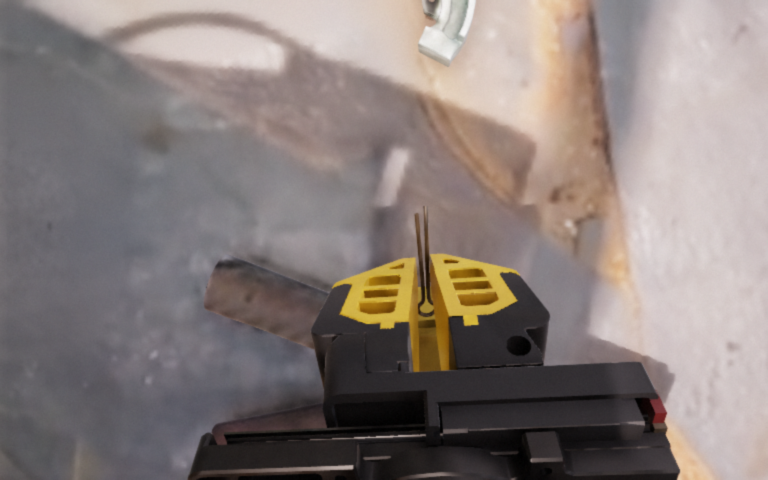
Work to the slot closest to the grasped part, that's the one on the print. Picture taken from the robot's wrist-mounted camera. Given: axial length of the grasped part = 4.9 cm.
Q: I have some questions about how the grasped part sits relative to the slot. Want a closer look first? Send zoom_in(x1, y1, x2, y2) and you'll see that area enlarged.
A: zoom_in(370, 230, 500, 360)
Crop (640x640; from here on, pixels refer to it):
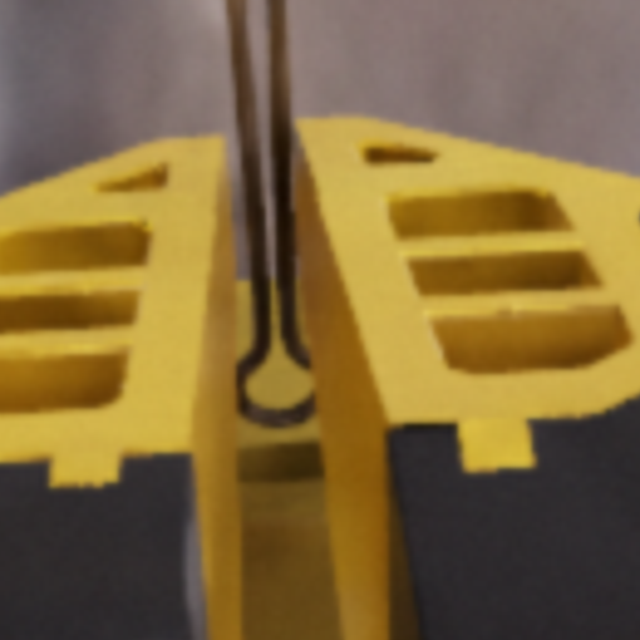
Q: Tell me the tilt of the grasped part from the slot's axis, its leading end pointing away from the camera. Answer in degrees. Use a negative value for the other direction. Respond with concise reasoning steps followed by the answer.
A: Leading end at [281, 426]
30 mm back along its center line: [262, 111]
If it were straight, that would be at [261, 81]
The difference has a component of 26.0 px towards the camera
At about 5.75 px/mm, that's 26.0 / 5.75 = 4.5 mm
Its tail end leans asin(4.5 / 30) = 9° that way, so its leading end points away from the camera
Answer: 9
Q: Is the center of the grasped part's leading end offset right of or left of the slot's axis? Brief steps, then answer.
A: Leading end at [281, 426], slot at [305, 460]
Gap along the axis ≈ 3.0 mm
Pushed straight in, it lands at [283, 458]
Its miss has a component of 22.1 px left
Scale that way ≈ 12.65 px/mm
Offset = 22.1 / 12.65 = 1.7 mm
Answer: Left
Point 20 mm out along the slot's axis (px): [293, 237]
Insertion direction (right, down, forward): [0.08, 0.91, 0.40]
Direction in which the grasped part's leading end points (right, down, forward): [0.09, 0.84, 0.54]
